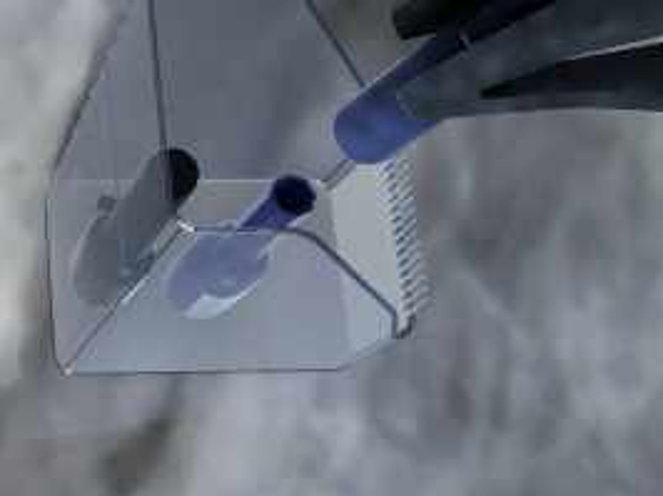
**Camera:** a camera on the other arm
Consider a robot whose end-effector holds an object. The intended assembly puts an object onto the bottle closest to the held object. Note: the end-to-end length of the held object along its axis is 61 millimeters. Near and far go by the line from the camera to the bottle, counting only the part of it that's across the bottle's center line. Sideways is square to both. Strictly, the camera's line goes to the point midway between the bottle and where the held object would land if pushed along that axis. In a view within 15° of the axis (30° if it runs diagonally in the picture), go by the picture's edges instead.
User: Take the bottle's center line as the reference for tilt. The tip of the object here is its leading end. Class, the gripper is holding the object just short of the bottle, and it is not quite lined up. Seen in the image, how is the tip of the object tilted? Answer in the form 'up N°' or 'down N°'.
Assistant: up 6°
